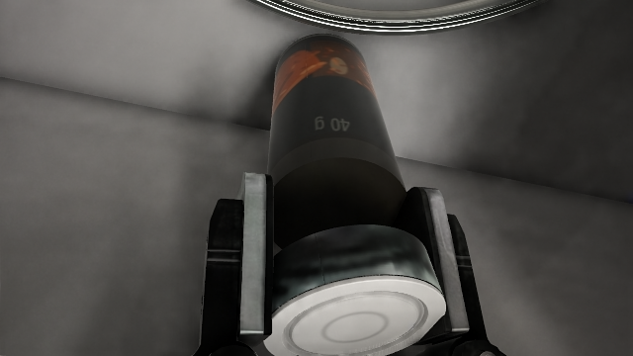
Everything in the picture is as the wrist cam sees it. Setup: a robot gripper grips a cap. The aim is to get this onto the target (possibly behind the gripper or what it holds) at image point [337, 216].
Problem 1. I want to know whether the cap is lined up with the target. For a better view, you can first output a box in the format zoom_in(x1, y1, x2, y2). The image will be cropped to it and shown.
zoom_in(140, 36, 460, 356)
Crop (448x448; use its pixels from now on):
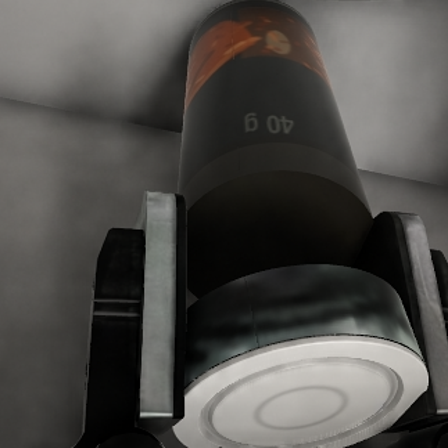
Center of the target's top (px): [275, 253]
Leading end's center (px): [286, 337]
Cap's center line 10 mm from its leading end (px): [297, 392]
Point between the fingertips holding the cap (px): [272, 213]
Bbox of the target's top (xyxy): [172, 170, 376, 320]
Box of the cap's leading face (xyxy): [166, 264, 402, 394]
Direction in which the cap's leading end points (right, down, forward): [-0.14, -0.72, 0.68]
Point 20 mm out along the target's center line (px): [284, 333]
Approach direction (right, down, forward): [-0.04, -0.62, 0.78]
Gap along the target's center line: 21.1 mm
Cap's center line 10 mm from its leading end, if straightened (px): [291, 388]
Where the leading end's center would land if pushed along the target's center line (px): [276, 252]
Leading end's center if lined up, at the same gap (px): [284, 338]
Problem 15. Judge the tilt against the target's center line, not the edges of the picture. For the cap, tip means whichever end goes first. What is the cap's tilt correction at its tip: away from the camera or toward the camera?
The tip needs 9° away from the camera.
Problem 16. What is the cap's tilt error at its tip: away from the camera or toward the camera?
The tip is off by 9° toward the camera.
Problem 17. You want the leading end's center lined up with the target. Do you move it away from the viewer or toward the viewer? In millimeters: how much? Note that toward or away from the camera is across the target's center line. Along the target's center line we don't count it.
Away, 0.2 mm
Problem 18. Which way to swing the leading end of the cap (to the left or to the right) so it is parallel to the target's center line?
Right
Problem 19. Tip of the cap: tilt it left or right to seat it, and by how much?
Right by 5°
